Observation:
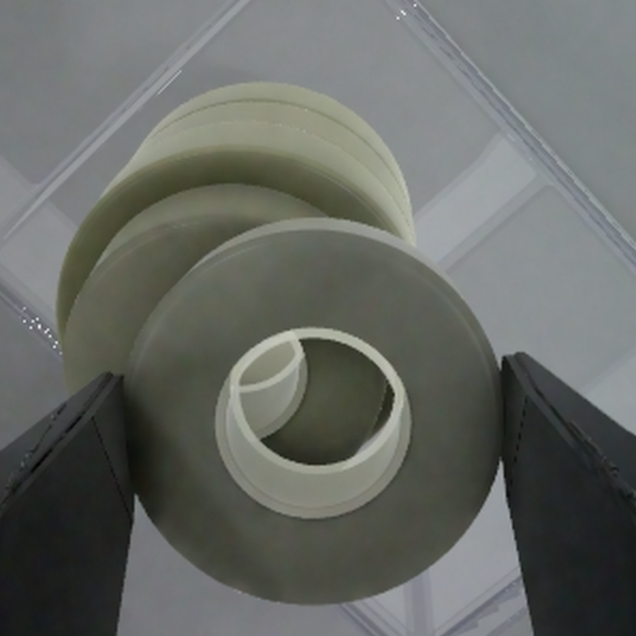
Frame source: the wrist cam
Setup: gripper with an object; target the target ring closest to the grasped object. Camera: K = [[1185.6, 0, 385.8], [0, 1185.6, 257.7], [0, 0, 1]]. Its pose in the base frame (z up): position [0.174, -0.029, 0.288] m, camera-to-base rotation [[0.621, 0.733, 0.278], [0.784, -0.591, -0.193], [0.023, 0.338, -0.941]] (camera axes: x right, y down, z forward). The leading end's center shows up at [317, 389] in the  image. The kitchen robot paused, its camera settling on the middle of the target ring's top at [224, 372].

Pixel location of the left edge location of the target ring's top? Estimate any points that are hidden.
[60, 348]
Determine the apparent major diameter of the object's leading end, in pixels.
347
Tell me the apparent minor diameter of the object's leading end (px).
337
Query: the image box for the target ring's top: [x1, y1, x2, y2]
[61, 219, 387, 513]
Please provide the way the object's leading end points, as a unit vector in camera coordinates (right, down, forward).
[-0.03, -0.13, 0.99]
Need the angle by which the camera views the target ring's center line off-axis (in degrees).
26
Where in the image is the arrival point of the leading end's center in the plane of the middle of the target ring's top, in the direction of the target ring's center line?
[319, 357]
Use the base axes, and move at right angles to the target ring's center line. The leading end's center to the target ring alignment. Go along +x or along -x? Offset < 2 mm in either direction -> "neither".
-x
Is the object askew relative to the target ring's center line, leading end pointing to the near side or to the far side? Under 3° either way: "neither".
far side
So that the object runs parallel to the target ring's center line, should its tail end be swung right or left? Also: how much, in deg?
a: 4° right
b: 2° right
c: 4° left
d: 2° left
b
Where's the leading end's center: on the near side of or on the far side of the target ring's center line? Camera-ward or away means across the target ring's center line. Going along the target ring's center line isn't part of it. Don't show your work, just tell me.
near side
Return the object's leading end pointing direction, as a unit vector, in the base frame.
[0.17, -0.14, -0.98]
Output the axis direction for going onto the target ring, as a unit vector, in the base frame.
[0.00, 0.00, -1.00]
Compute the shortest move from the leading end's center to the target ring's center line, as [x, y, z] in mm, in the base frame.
[-6.8, -12.2, 0.0]
